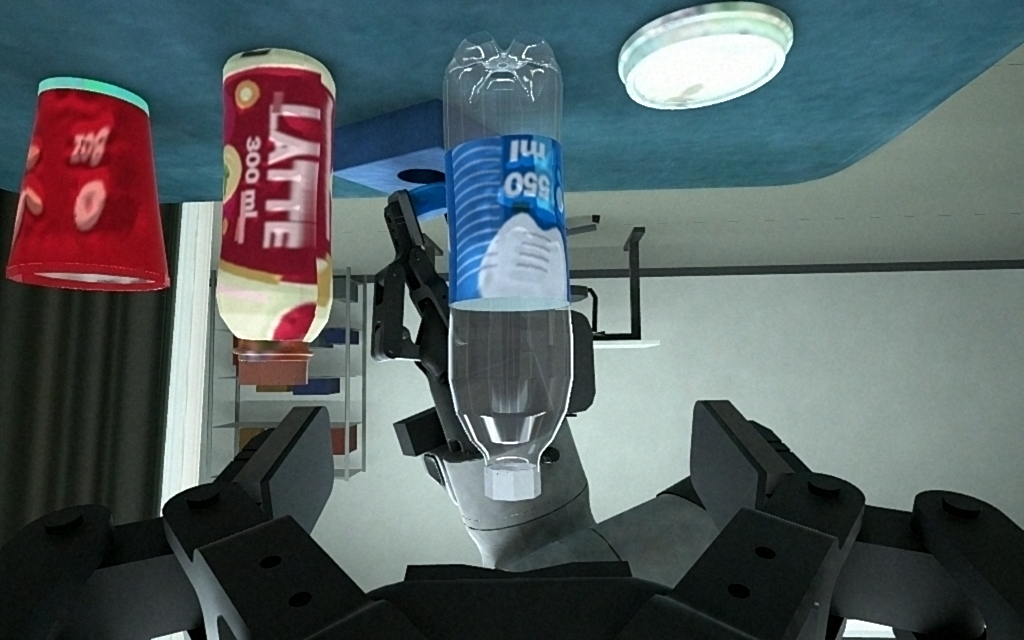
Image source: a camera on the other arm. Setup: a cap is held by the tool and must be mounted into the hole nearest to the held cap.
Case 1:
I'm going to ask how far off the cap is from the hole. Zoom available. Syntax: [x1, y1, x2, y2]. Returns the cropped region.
[370, 120, 480, 230]
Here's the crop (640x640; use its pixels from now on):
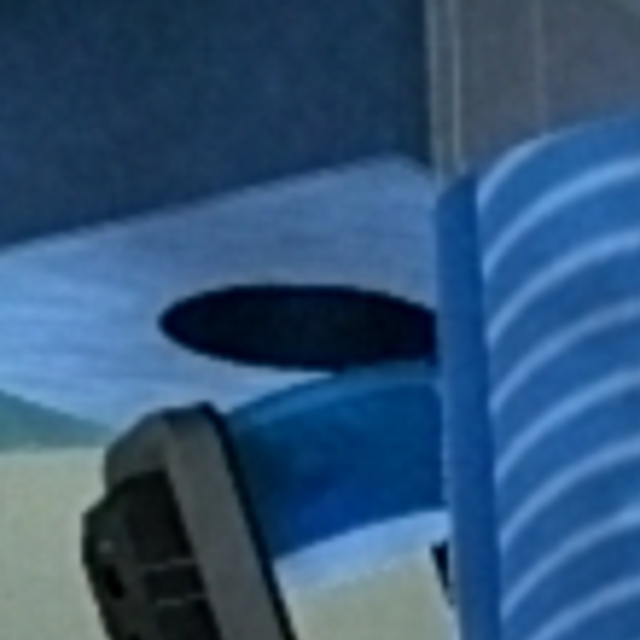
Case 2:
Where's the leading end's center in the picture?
(305, 410)
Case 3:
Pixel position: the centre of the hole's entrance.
(306, 329)
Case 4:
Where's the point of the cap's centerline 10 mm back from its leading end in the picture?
(334, 492)
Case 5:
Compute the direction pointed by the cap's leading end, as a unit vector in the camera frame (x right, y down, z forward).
[-0.33, -0.95, 0.00]
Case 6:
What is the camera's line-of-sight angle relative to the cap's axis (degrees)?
76
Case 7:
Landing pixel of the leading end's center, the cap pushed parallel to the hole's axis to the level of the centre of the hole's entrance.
(305, 321)
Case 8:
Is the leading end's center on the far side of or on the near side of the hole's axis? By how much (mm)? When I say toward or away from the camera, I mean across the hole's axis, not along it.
Can't tell exactly from this view: somewhere between 6.0 mm to the near side and 4.0 mm to the far side. I'd look again from closer, or from another side.
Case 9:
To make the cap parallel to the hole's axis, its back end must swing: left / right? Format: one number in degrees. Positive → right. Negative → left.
-19
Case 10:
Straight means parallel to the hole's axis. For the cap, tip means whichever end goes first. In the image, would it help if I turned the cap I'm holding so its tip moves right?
Yes
